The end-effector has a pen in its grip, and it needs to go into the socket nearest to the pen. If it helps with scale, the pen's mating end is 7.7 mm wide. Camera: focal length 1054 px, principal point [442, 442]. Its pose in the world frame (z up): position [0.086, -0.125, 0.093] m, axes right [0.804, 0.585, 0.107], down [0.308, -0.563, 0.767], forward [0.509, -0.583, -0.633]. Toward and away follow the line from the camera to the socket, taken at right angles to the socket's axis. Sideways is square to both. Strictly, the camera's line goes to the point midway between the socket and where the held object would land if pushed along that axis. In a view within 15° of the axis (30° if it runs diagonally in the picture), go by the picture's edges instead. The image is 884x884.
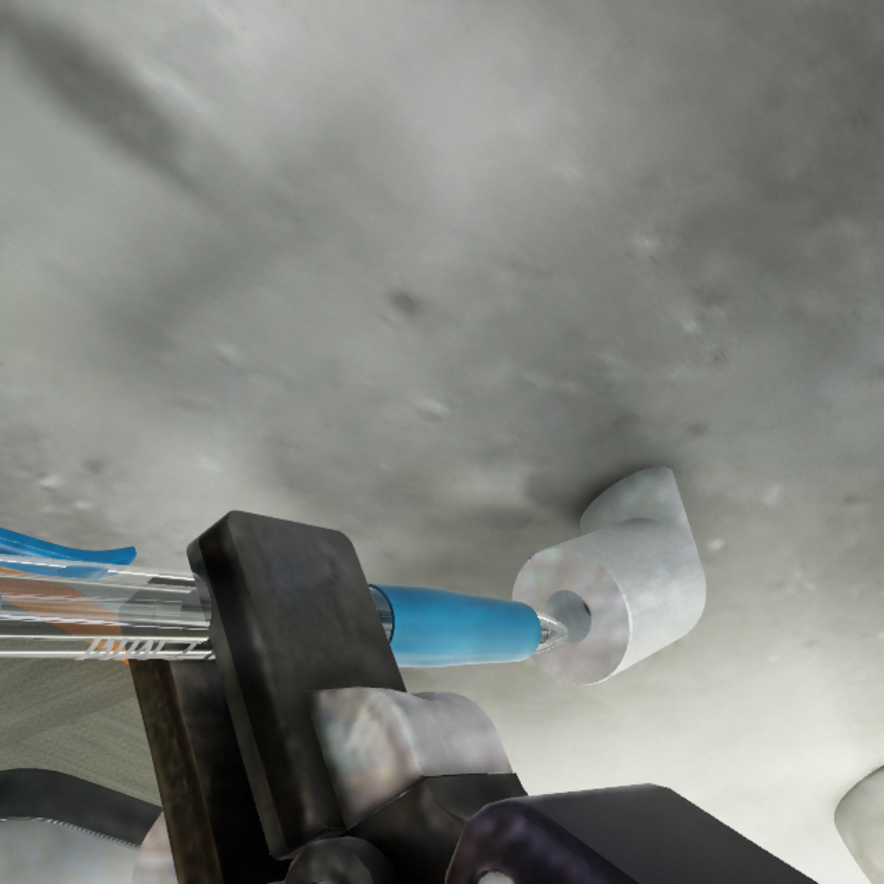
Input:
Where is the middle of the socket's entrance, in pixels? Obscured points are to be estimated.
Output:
[568, 616]
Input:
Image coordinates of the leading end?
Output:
[559, 633]
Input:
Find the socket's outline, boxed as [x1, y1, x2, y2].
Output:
[545, 590, 591, 643]
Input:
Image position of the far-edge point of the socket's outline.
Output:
[548, 625]
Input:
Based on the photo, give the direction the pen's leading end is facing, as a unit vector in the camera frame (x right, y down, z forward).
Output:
[0.59, 0.17, 0.79]
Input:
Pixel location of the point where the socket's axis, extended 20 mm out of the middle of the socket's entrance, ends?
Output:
[501, 646]
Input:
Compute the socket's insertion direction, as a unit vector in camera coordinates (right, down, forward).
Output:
[0.64, -0.12, 0.76]
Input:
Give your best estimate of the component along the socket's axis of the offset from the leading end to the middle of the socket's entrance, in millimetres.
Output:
2.0 mm
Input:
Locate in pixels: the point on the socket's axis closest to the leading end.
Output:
[561, 619]
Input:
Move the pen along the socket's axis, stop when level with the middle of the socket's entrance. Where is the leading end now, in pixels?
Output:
[565, 630]
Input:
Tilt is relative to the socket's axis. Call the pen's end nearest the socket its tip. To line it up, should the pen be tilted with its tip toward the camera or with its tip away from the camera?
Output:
Tilt it 11° with its tip toward the camera.
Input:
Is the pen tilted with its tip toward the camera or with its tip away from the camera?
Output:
It's tilted 11° with its tip away from the camera.
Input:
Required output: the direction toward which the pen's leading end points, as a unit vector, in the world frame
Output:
[0.93, -0.21, -0.31]
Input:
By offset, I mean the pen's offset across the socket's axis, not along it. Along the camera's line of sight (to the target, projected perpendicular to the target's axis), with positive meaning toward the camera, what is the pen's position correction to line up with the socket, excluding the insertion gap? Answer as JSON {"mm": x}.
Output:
{"mm": 1.9}
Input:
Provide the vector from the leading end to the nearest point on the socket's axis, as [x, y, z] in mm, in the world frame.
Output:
[-0.9, 2.1, -1.5]
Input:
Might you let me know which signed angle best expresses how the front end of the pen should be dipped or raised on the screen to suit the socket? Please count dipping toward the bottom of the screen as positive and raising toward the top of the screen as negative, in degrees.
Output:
-13°
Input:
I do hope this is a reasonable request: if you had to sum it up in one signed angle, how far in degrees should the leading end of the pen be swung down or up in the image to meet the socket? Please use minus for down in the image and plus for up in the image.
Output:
+13°
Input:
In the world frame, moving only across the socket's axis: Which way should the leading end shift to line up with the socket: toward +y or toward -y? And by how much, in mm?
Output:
+y, 2.1 mm
